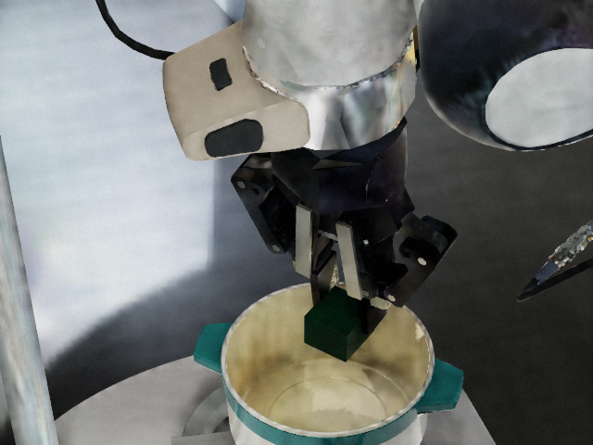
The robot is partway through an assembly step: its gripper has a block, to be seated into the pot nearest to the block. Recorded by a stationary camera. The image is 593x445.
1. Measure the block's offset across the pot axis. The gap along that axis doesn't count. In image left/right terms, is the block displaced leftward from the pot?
No
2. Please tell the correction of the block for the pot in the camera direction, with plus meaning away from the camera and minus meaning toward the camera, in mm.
-12.5 mm
